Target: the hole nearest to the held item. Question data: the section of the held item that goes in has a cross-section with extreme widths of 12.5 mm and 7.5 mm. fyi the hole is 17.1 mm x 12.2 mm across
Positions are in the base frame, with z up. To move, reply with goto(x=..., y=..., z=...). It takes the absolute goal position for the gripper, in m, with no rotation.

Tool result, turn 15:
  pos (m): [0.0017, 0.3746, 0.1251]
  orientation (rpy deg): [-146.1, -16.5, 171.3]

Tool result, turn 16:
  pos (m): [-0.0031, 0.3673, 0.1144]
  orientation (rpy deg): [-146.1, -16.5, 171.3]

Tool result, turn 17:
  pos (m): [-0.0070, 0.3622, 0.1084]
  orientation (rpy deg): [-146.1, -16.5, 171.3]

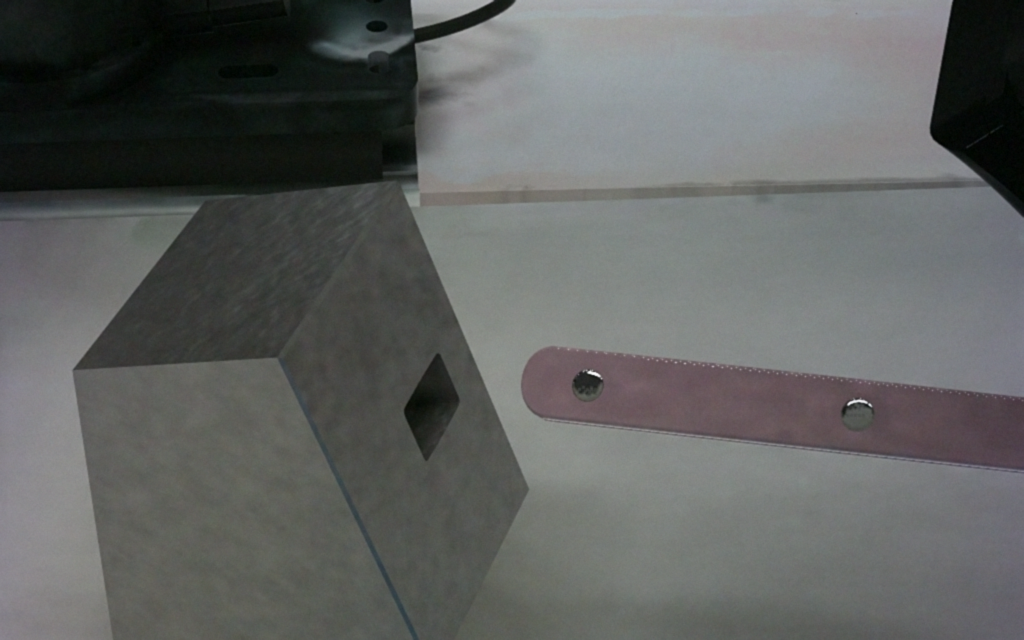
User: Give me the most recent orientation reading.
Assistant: [-146.1, -16.5, 171.3]

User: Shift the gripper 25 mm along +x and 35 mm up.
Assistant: goto(x=0.0180, y=0.3622, z=0.1434)

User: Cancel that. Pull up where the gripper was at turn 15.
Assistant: [0.0017, 0.3746, 0.1251]
